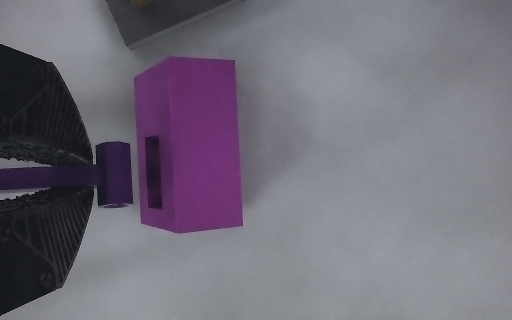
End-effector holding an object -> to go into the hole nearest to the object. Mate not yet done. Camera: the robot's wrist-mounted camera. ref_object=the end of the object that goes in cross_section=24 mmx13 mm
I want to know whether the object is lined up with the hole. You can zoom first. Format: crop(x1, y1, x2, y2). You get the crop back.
crop(0, 40, 260, 300)
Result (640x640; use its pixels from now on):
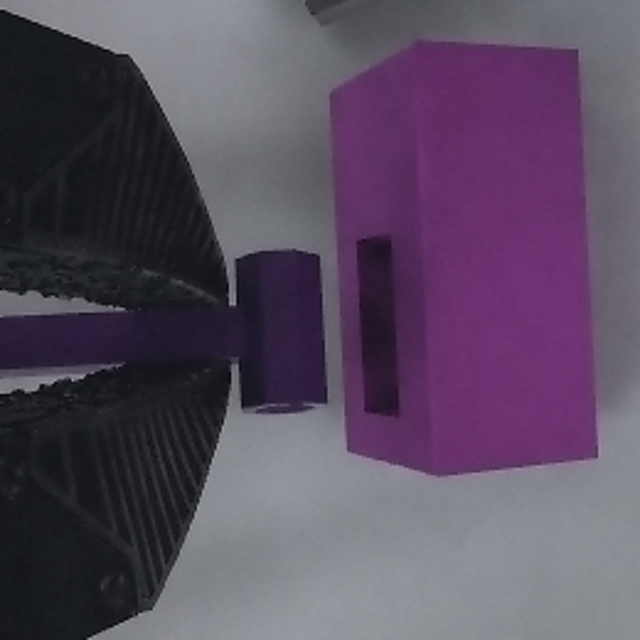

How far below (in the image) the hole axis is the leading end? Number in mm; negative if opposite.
0.4

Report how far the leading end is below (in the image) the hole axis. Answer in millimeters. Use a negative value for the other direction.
0.4

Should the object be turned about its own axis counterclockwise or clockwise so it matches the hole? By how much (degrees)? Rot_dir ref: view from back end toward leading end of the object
Clockwise, 11°

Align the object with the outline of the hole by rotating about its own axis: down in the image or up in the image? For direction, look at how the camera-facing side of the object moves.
Down

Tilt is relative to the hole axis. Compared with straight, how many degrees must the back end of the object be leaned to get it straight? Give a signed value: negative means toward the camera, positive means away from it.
-14°

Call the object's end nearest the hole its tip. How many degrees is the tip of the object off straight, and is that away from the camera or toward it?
14°, toward the camera

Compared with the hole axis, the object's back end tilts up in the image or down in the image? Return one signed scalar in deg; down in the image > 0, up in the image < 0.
0

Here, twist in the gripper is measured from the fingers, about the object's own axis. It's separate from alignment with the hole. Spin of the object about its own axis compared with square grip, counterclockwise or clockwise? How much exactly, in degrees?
Counterclockwise, 11°
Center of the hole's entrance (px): [377, 325]
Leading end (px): [323, 331]
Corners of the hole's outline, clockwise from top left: [356, 240], [390, 233], [400, 417], [364, 412]
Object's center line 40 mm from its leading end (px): [51, 345]
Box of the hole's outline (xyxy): [356, 233, 400, 417]
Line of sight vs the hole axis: 72°
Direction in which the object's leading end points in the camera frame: [0.96, -0.04, 0.26]
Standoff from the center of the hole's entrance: 8.5 mm
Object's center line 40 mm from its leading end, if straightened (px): [48, 346]
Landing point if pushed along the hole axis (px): [375, 328]
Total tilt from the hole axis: 14°
